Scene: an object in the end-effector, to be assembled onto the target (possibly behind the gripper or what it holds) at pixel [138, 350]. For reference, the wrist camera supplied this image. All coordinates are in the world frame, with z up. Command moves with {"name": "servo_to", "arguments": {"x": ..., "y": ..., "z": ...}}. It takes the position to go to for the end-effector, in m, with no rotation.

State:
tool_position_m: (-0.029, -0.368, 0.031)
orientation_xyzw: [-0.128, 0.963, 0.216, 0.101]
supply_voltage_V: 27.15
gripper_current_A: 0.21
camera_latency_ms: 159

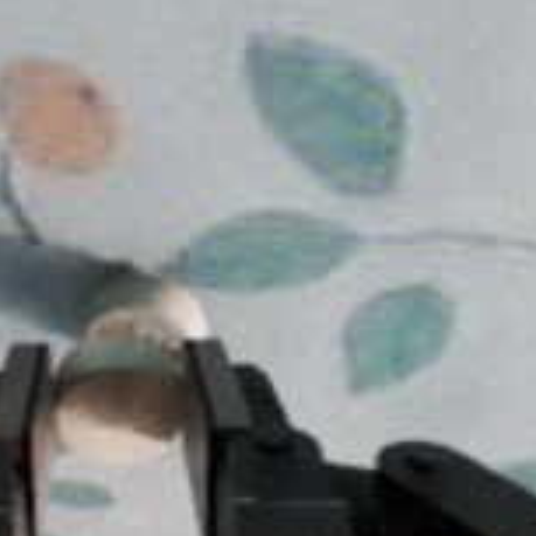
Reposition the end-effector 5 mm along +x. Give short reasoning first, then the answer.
Now at (-0.029, -0.368, 0.031)
Move by (0.005, 0.000, 0.000)
x: -0.029 + 0.005 = -0.024
y: -0.368 + 0.000 = -0.368
z: 0.031 + 0.000 = 0.031
Answer: {"name": "servo_to", "arguments": {"x": -0.024, "y": -0.368, "z": 0.031}}
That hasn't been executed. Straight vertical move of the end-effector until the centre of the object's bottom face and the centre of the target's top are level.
{"name": "servo_to", "arguments": {"x": -0.029, "y": -0.368, "z": 0.021}}
